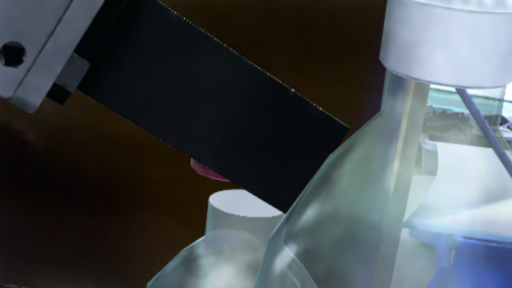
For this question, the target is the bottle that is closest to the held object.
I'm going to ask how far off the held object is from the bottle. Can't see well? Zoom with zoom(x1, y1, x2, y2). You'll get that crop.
zoom(160, 90, 350, 280)
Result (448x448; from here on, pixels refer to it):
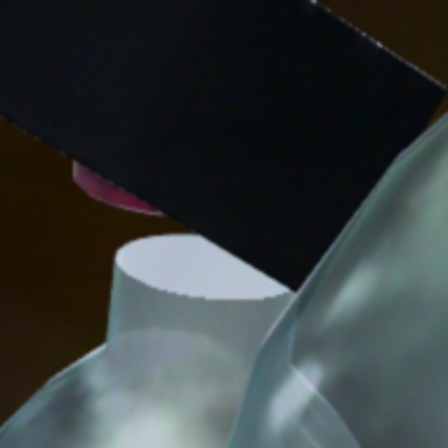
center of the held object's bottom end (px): (179, 193)
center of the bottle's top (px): (208, 266)
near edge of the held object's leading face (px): (175, 219)
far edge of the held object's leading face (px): (182, 168)
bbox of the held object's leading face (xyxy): [72, 166, 285, 221]
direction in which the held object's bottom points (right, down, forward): [-0.10, 0.97, 0.22]
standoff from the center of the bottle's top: 7 mm
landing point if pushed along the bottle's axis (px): (172, 249)
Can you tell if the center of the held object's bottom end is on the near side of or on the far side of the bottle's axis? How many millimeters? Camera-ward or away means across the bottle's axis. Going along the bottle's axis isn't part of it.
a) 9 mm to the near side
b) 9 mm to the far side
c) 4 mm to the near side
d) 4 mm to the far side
d
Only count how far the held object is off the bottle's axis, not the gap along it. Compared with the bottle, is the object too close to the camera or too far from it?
Too far
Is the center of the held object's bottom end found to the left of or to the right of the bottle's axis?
left
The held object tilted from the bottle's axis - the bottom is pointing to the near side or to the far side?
near side
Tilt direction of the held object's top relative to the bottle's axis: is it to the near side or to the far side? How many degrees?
4.0° to the far side
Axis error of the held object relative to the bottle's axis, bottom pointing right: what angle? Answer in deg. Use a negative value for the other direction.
0.8
